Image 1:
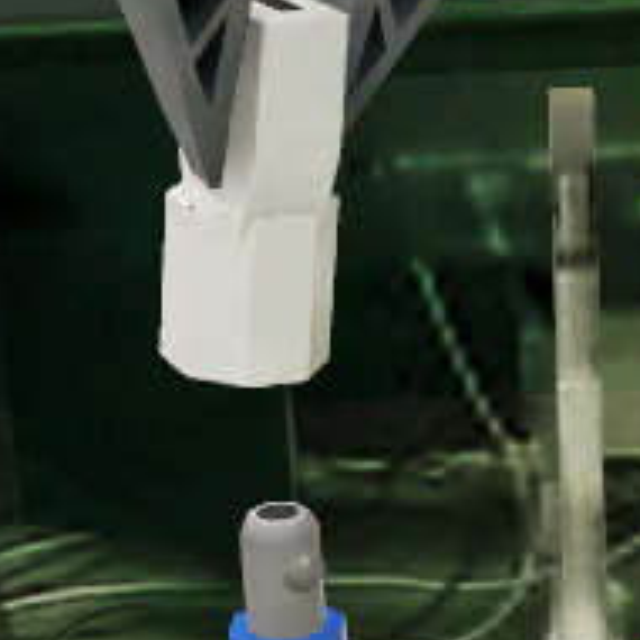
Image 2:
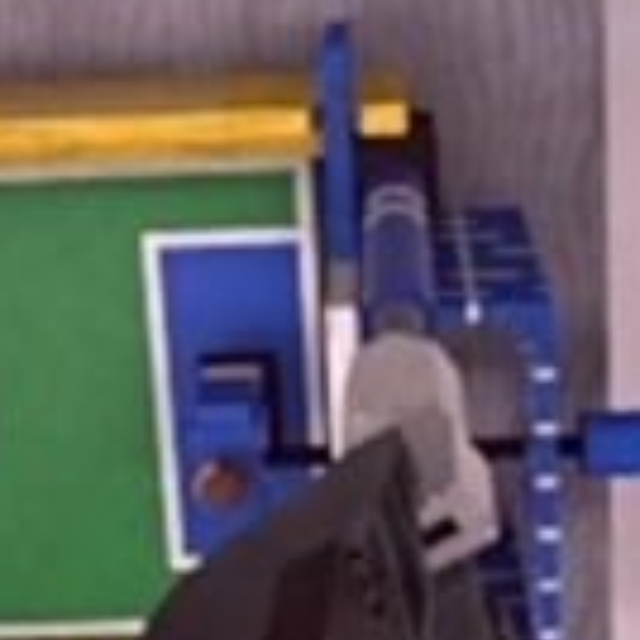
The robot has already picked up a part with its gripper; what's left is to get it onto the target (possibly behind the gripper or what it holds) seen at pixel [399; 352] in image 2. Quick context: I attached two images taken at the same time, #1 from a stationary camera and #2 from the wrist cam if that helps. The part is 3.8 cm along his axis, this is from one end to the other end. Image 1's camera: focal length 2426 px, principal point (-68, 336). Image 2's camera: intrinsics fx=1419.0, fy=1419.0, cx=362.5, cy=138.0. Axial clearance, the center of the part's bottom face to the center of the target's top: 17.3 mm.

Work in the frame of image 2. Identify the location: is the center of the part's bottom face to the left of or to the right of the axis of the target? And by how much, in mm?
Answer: 0 mm
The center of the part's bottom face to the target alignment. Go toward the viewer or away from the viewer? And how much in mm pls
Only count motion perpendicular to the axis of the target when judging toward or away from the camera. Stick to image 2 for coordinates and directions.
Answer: away, 2 mm
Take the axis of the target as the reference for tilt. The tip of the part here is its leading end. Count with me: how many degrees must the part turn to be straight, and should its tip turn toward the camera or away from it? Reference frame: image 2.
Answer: 7 degrees, away from the camera.
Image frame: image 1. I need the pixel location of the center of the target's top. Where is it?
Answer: (277, 512)
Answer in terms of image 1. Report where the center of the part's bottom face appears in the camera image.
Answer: (243, 359)
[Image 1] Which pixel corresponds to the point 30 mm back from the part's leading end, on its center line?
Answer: (258, 76)
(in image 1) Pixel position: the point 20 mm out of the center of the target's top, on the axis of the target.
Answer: (263, 333)
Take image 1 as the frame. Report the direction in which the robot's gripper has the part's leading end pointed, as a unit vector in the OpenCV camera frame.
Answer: [-0.01, 0.94, 0.34]
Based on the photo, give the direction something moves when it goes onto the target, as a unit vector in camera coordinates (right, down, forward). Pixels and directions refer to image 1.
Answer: [0.12, 0.94, 0.32]
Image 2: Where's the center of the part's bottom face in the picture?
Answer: (400, 384)
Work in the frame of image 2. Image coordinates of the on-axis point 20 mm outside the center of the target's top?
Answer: (401, 406)
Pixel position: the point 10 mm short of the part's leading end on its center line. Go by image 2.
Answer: (401, 422)
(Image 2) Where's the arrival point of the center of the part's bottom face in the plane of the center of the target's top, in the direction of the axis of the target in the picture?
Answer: (398, 339)
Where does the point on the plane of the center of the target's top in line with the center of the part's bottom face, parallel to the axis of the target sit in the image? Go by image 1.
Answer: (256, 512)
